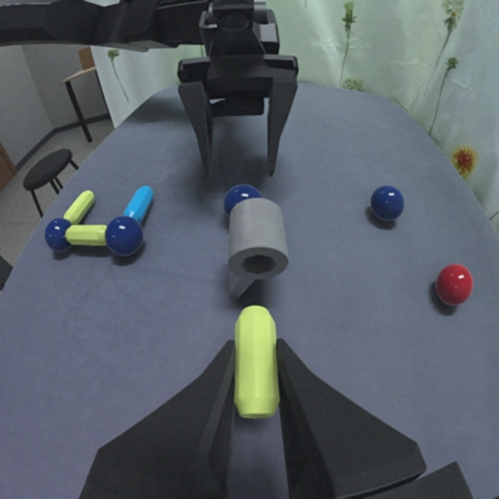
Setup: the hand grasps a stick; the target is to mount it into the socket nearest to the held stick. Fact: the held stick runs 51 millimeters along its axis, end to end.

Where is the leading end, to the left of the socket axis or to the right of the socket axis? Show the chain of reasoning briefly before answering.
Leading end at (254, 313), socket at (258, 264)
Gap along the axis ≈ 28.7 mm
Pushed straight in, it lands at (253, 265)
Its miss has a component of 5.3 px to the left
Scale that way ≈ 1.79 px/mm
Offset = 5.3 / 1.79 = 3.0 mm
Answer: Left
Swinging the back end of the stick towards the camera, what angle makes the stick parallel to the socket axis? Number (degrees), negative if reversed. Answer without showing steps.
-12
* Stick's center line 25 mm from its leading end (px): (256, 358)
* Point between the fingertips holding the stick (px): (255, 349)
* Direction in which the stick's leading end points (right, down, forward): [-0.01, -0.67, 0.74]
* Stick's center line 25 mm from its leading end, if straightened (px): (256, 361)
